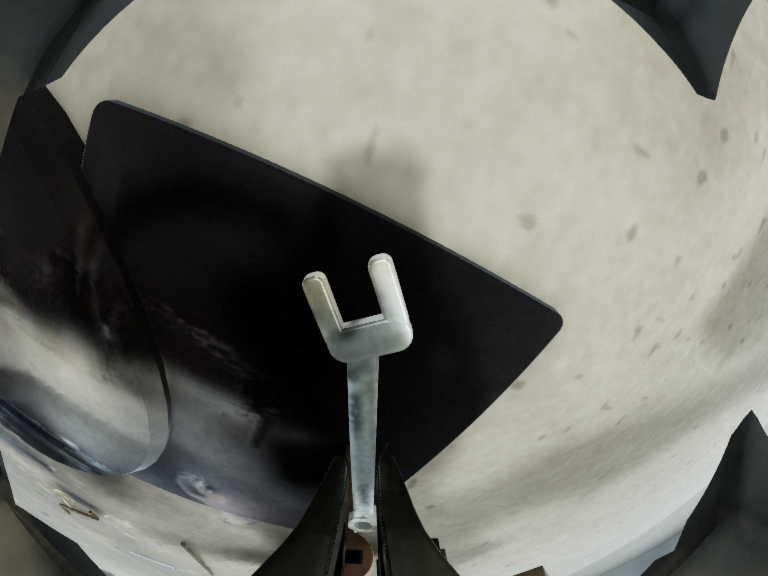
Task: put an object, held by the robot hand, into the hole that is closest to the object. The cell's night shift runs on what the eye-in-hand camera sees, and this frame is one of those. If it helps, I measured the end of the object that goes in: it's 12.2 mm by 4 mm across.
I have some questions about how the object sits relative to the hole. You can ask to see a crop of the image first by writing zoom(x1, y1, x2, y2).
zoom(290, 436, 430, 576)
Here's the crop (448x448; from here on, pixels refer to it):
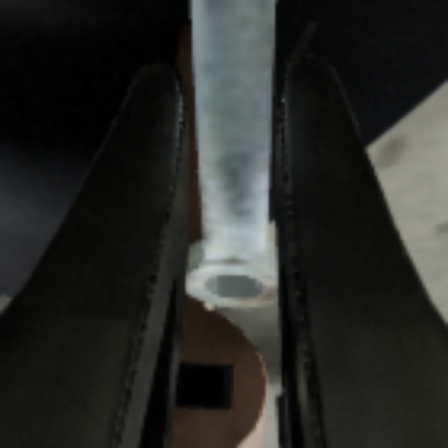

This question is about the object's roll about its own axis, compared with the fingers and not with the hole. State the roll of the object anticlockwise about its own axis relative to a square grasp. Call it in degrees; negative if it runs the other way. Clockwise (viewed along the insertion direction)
-0.5

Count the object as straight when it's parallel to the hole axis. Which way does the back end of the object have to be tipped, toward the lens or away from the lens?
Toward the lens

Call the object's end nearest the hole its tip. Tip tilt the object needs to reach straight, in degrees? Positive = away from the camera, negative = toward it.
+6.1°

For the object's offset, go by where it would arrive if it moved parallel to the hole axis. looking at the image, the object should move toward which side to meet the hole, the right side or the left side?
the left side

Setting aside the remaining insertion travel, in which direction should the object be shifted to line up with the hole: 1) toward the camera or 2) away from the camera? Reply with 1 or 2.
1

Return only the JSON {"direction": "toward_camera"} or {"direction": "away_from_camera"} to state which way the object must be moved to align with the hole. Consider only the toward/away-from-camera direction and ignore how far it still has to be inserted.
{"direction": "toward_camera"}

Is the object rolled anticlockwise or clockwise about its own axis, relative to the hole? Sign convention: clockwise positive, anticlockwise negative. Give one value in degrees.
+0.1

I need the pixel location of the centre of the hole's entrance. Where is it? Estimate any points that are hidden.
(168, 384)

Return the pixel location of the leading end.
(236, 294)

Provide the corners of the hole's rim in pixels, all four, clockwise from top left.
(115, 360), (224, 368), (222, 406), (111, 398)

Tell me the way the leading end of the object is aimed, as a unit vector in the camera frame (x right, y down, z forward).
[-0.03, 0.91, 0.40]

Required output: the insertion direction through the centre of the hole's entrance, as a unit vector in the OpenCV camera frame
[-0.05, 0.87, 0.50]

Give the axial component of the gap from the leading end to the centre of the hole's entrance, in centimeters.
1.1 cm

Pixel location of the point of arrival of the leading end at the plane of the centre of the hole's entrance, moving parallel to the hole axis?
(236, 321)

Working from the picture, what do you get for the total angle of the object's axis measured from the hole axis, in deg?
6.1°
